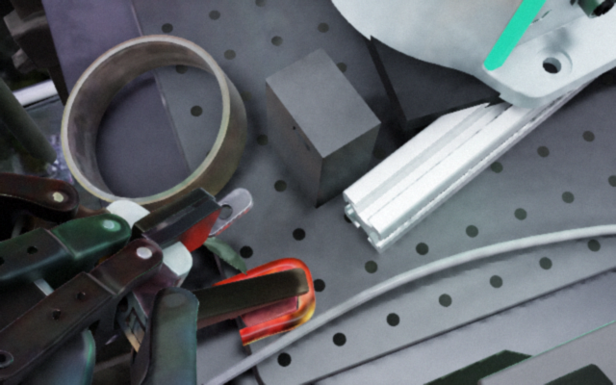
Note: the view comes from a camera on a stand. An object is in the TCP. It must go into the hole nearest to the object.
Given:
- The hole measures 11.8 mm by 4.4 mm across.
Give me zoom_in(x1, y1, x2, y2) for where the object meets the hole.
zoom_in(170, 70, 370, 270)
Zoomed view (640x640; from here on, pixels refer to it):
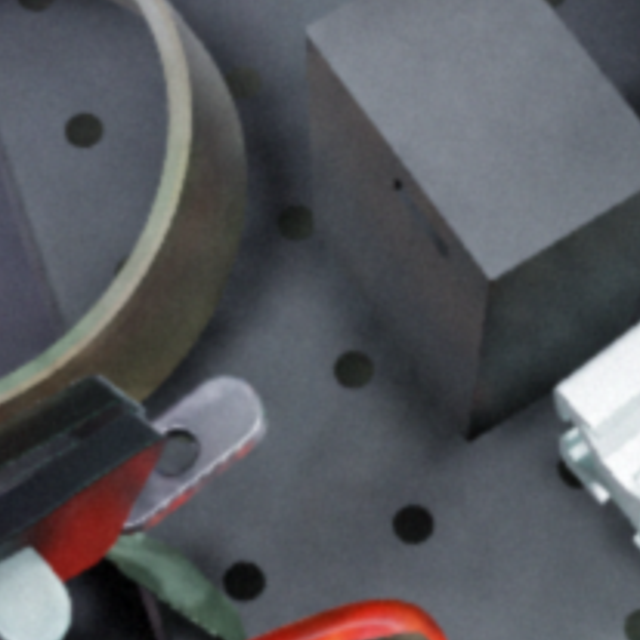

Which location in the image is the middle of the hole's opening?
(420, 218)

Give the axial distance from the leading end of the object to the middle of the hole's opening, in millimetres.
30.3

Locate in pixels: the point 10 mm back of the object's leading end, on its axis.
(189, 444)

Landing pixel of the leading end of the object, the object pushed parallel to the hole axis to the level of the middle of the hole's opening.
(464, 267)

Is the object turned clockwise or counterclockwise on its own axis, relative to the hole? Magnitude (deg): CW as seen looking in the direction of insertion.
5° counterclockwise

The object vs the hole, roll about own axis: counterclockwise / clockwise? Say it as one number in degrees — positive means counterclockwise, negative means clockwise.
5

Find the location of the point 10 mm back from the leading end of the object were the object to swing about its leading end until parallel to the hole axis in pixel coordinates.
(184, 436)

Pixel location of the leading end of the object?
(255, 393)

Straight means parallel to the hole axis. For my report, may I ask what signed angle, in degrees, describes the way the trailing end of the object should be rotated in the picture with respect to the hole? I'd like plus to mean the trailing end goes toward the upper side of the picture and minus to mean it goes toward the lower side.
+7°

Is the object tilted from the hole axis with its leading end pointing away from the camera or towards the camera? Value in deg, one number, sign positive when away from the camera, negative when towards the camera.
-6

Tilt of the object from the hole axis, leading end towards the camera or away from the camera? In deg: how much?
6° towards

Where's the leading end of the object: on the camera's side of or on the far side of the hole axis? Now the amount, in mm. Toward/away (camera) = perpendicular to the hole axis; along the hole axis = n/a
5.6 mm to the camera's side

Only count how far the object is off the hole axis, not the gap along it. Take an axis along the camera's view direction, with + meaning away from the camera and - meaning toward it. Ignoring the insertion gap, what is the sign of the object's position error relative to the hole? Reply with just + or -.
-
